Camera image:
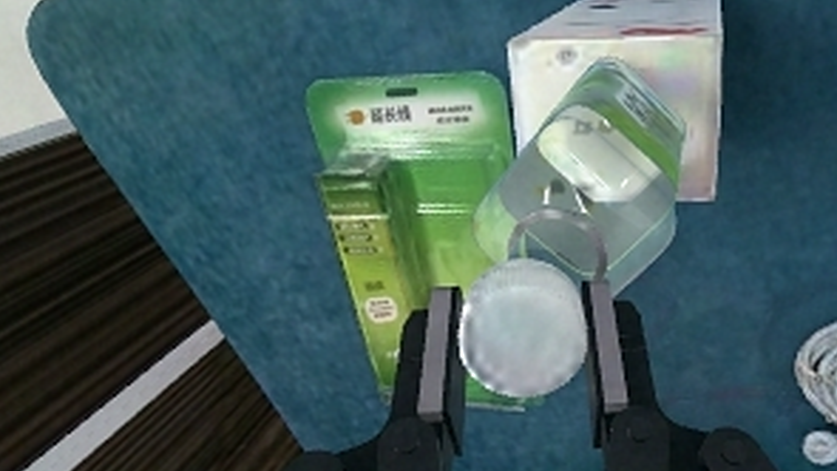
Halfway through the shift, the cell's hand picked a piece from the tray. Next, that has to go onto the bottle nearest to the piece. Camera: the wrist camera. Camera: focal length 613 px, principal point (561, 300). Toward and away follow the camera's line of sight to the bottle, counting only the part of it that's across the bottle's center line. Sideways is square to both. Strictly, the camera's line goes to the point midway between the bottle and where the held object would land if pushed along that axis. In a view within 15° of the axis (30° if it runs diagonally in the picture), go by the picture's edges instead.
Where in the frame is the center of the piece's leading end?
(523, 313)
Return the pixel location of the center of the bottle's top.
(556, 257)
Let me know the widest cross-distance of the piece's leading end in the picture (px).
119 px
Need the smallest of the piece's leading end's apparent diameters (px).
105 px
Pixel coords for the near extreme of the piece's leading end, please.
(544, 261)
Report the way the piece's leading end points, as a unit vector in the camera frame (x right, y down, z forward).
[-0.05, -0.44, 0.90]
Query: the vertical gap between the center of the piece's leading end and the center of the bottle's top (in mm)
32.1 mm
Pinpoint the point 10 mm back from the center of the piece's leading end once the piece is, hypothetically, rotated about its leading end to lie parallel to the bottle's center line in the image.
(513, 334)
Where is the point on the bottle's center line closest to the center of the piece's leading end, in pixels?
(531, 313)
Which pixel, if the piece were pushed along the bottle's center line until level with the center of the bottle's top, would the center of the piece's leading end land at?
(549, 258)
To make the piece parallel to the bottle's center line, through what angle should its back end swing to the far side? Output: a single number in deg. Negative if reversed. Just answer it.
+11
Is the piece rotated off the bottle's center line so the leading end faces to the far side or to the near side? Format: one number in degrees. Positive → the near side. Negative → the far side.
-11
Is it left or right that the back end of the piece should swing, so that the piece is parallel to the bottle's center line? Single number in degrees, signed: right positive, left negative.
-11
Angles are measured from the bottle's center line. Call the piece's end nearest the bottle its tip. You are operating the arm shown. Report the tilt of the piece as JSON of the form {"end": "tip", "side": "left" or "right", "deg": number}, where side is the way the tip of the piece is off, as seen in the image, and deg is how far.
{"end": "tip", "side": "left", "deg": 11}
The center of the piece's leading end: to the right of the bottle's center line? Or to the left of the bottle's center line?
Left
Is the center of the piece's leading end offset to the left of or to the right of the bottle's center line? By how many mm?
Left, 2.0 mm
